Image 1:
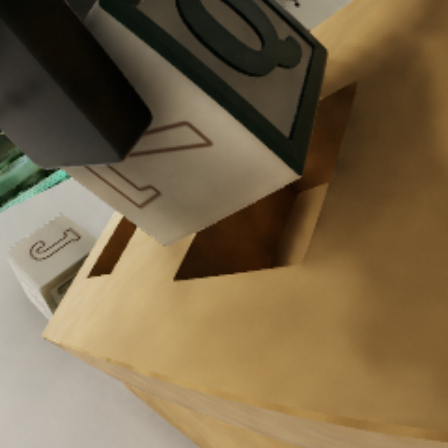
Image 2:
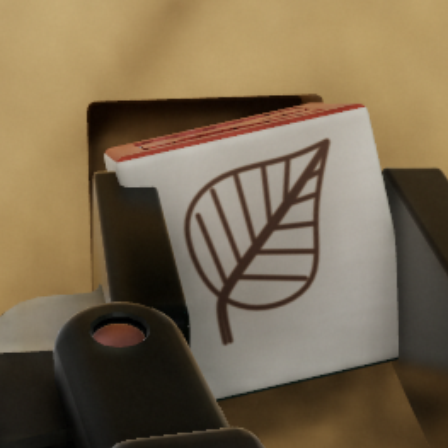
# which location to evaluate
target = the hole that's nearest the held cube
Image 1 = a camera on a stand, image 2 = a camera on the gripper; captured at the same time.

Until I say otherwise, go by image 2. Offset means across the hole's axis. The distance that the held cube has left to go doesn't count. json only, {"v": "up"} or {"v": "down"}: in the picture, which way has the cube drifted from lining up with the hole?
{"v": "down"}

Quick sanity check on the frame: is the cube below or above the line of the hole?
Below

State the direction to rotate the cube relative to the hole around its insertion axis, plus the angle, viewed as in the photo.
clockwise, 11°

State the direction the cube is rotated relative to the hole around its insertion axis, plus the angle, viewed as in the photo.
counterclockwise, 11°

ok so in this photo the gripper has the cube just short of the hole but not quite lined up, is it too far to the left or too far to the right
too far to the right

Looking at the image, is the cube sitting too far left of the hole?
No

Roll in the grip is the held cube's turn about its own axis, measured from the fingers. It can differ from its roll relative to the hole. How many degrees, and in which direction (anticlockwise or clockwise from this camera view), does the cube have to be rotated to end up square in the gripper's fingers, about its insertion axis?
11°, clockwise
